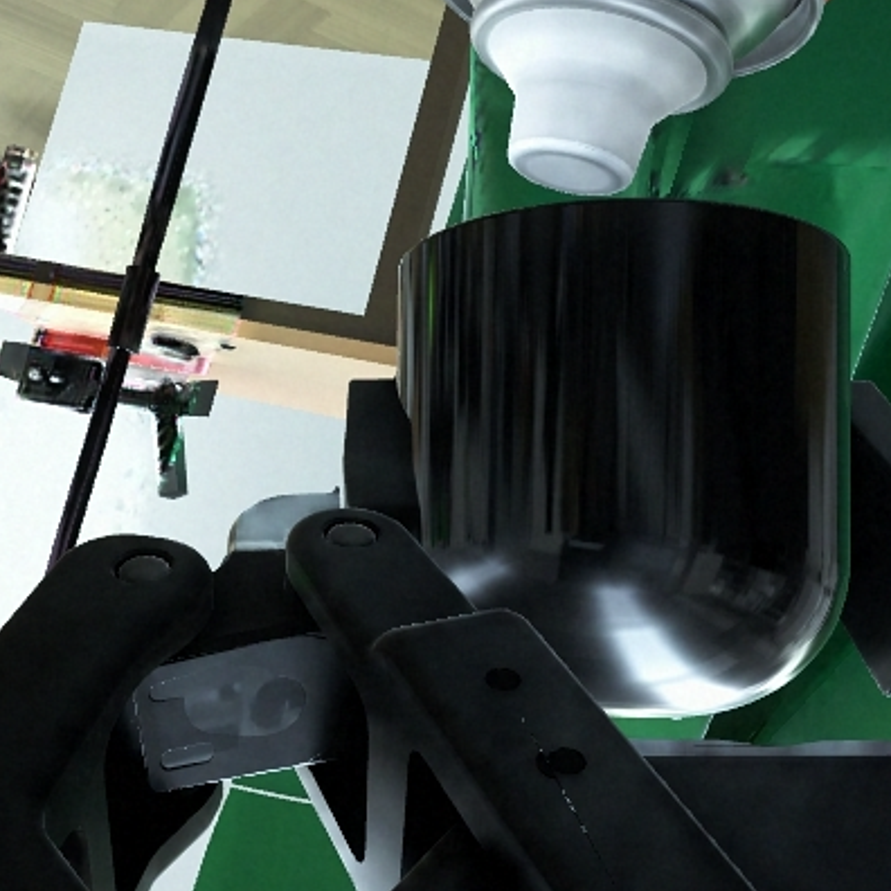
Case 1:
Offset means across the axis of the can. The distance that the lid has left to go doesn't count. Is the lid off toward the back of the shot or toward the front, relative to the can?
Toward the back
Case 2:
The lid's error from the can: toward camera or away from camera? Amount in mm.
Away from camera, 2.3 mm.
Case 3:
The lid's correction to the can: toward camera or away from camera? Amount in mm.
Toward camera, 2.3 mm.
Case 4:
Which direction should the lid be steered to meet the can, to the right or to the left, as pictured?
It should be steered to the left.
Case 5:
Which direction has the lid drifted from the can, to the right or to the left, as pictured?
It has drifted to the right.
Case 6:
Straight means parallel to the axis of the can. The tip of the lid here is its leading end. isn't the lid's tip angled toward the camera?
no
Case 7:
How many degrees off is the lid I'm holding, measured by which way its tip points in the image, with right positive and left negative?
-13°
